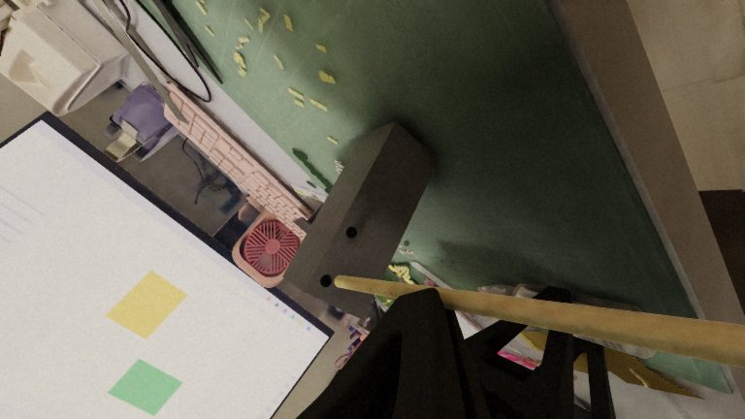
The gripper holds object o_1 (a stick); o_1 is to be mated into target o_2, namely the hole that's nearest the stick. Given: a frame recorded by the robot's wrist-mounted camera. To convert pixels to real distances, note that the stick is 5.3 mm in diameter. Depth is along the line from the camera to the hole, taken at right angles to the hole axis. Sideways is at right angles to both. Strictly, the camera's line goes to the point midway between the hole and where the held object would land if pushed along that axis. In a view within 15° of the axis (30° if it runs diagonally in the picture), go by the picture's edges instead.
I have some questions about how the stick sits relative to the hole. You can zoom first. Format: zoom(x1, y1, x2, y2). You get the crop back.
zoom(290, 230, 390, 330)
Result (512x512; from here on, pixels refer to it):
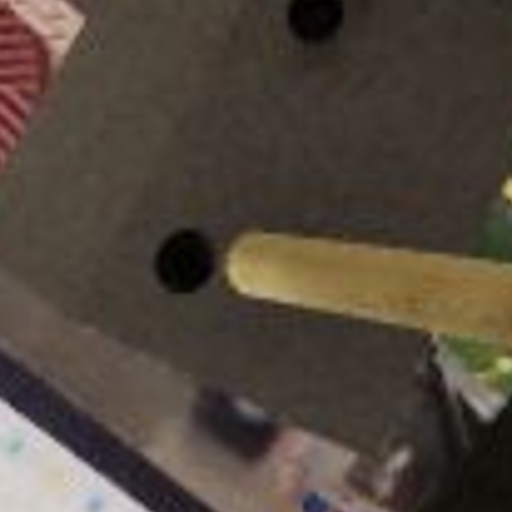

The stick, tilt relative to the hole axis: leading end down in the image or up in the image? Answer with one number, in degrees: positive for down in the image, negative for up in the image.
7.0

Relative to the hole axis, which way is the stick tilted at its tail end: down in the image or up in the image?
up

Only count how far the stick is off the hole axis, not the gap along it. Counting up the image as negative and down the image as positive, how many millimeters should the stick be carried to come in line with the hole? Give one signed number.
+2.5 mm

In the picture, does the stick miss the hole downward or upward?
It misses upward in the picture.

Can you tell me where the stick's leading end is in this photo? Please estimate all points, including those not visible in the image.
[252, 262]

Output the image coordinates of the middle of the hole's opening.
[186, 261]

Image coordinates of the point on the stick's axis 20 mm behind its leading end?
[364, 280]

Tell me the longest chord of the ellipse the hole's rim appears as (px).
68 px

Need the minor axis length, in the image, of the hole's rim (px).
59 px

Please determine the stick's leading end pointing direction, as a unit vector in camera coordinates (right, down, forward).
[-0.52, 0.12, 0.84]

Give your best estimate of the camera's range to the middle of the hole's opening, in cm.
16.0 cm

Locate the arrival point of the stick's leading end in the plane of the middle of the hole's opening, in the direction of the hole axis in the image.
[193, 234]
